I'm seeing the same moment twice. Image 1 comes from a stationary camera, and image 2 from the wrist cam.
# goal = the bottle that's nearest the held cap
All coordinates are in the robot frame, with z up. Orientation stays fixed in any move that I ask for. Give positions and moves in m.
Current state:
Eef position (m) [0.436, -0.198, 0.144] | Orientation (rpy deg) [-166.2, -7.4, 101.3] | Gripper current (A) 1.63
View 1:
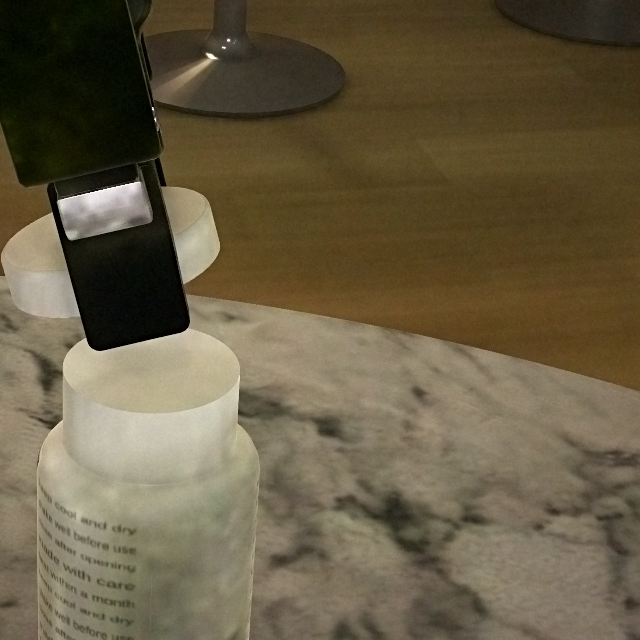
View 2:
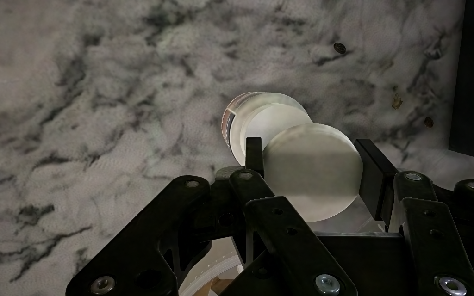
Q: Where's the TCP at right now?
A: [0.436, -0.198, 0.144]
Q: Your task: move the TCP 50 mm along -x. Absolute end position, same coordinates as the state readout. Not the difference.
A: [0.386, -0.198, 0.144]
